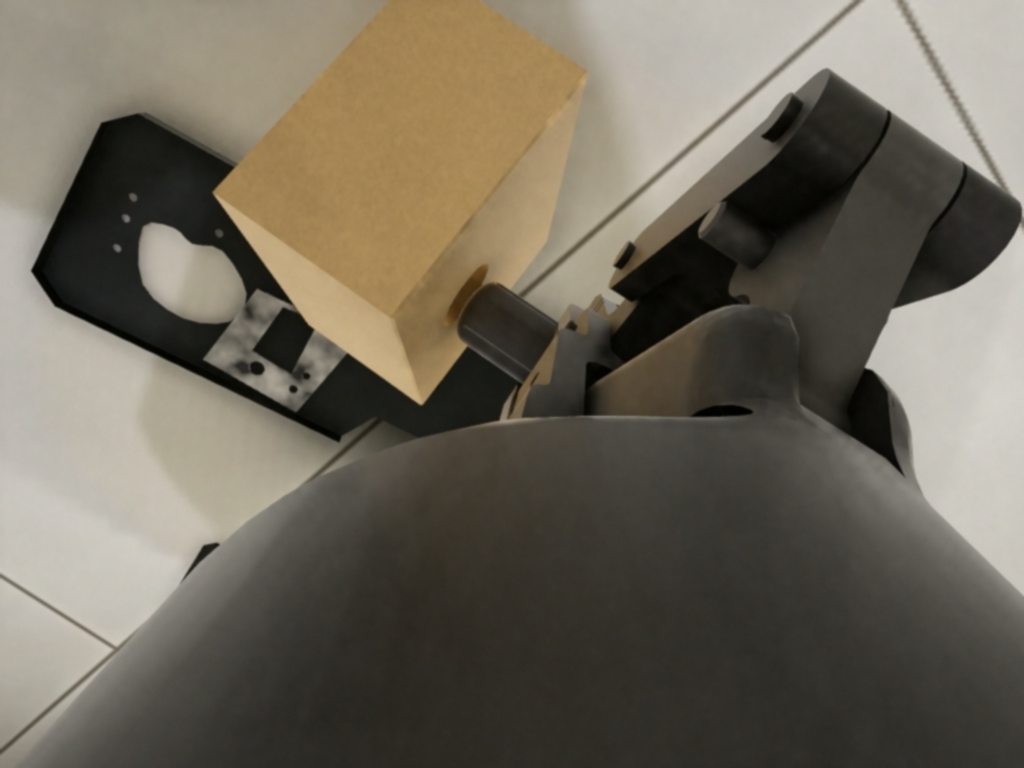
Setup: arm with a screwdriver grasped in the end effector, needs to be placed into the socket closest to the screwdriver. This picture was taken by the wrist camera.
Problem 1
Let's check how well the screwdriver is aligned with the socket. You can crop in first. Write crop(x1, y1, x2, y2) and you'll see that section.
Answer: crop(380, 210, 560, 390)
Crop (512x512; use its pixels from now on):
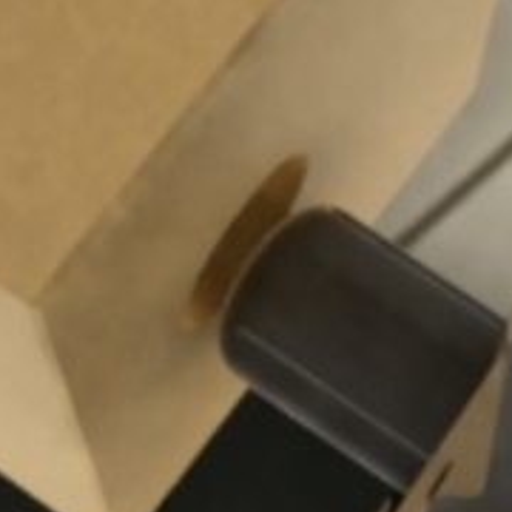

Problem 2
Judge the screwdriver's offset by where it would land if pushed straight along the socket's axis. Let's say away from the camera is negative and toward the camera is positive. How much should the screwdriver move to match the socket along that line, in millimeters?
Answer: +4.8 mm

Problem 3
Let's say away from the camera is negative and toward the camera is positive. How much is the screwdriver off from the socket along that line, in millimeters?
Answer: -4.8 mm

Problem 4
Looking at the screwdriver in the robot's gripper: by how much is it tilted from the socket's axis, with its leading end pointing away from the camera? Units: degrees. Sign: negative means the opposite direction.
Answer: 1

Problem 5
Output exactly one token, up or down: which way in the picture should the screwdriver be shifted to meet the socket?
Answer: up

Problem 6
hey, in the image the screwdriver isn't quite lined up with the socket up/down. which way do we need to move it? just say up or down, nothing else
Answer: up
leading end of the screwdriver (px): [257, 271]
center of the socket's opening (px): [246, 242]
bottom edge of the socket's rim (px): [185, 331]
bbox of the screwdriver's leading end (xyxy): [205, 196, 309, 345]
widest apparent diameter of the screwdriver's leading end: 178 px
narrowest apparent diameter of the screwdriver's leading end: 39 px
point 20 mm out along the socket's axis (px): [431, 370]
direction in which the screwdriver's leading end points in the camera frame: [-0.82, -0.57, 0.11]
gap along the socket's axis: 1.3 mm
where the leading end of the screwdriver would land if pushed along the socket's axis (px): [245, 263]
